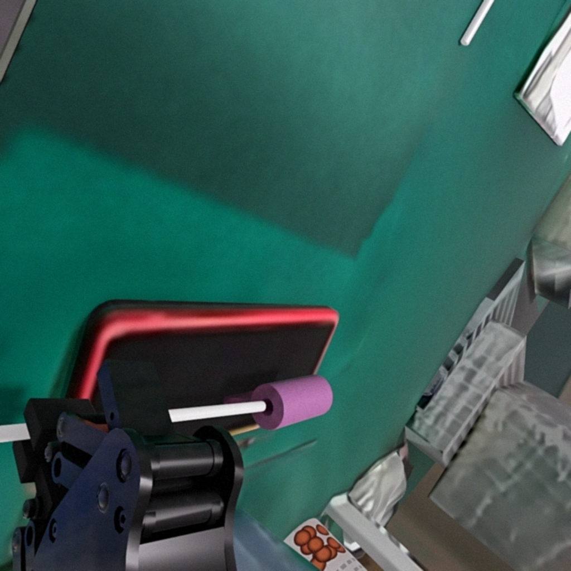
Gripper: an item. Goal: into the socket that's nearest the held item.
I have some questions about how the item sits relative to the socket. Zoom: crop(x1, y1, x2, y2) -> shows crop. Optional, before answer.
crop(210, 370, 310, 470)
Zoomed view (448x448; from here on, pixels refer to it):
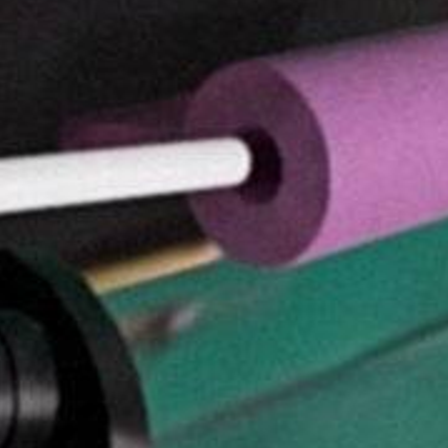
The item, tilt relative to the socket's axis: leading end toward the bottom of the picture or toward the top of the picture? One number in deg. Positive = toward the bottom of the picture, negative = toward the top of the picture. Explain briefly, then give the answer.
Leading end at (236, 160)
20 mm back along its center line: (104, 174)
If it were straight, that would be at (104, 193)
The difference has a component of 18.2 px toward the top of the picture
At about 10.21 px/mm, that's 18.2 / 10.21 = 1.8 mm
Its tail end leans asin(1.8 / 20) = 5° that way, so its leading end points toward the bottom of the picture
=> 5
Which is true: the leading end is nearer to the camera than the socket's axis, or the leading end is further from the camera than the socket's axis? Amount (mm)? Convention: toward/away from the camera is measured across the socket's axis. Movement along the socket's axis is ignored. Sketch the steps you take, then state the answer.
Leading end at (236, 160), socket at (253, 165)
Gap along the axis ≈ 2.2 mm
Pushed straight in, it lands at (250, 157)
Its miss has a component of 1.6 px further from the camera
Scale that way ≈ 6.83 px/mm
Offset = 1.6 / 6.83 = 0.2 mm
=> Further, 0.2 mm
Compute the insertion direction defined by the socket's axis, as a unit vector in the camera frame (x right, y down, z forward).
[0.63, 0.03, 0.78]
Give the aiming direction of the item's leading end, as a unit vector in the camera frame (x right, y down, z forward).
[0.63, 0.12, 0.77]
